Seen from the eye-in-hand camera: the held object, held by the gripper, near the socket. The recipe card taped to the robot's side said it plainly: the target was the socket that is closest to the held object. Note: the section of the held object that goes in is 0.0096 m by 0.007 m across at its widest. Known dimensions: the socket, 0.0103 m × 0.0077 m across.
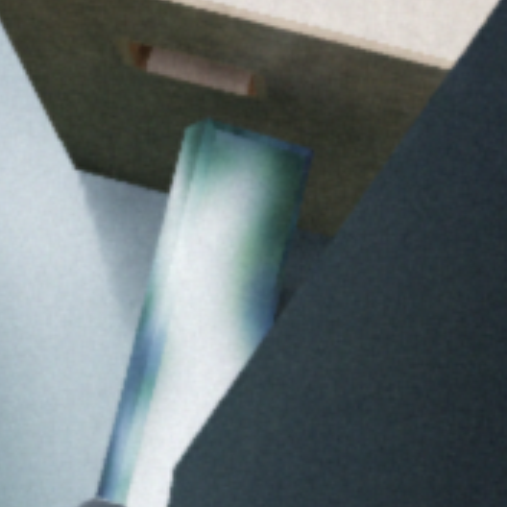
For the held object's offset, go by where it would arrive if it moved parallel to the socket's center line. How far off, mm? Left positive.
-5.9 mm
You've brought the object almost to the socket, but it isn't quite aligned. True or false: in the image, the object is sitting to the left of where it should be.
False
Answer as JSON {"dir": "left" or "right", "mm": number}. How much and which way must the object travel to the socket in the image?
{"dir": "left", "mm": 5.9}
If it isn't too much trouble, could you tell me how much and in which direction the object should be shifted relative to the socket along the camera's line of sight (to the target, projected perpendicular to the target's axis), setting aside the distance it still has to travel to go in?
1.7 mm away from the camera
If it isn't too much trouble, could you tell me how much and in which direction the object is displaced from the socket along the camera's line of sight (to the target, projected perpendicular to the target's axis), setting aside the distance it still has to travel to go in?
1.7 mm toward the camera
